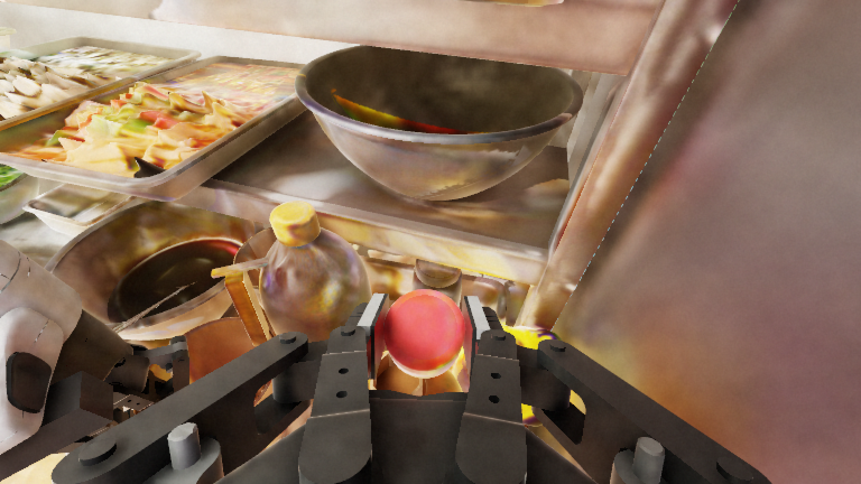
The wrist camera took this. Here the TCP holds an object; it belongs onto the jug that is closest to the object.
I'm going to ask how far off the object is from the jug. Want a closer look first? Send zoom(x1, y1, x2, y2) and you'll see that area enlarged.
zoom(330, 260, 510, 440)
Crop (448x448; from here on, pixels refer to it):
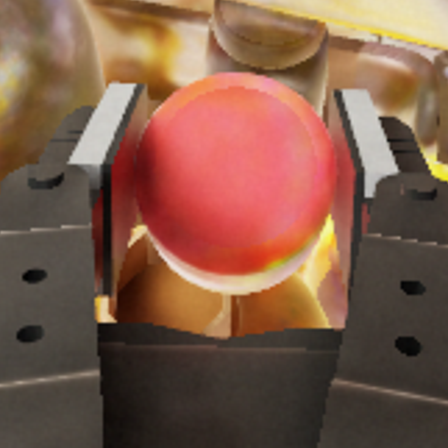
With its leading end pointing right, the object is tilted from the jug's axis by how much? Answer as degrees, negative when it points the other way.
+1.6
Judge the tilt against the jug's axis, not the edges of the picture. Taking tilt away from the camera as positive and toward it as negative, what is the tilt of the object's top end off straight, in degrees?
-14.8°
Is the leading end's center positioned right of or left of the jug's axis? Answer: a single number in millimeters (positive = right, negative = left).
+14.6
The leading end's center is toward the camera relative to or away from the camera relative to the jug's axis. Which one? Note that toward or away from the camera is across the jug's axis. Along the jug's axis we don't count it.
Away
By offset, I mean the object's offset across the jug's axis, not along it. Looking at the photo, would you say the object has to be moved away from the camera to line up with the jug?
No
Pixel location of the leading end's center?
[235, 196]
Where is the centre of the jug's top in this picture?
[166, 285]
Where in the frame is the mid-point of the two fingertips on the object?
[236, 146]
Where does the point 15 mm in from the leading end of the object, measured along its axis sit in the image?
[236, 175]
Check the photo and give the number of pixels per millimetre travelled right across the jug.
4.5
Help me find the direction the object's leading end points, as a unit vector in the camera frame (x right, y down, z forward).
[-0.02, 0.51, 0.86]
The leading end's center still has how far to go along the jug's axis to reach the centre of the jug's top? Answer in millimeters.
33.9 mm
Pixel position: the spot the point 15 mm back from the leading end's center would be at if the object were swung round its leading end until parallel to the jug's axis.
[237, 154]
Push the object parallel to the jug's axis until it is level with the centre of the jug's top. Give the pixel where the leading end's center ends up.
[232, 272]
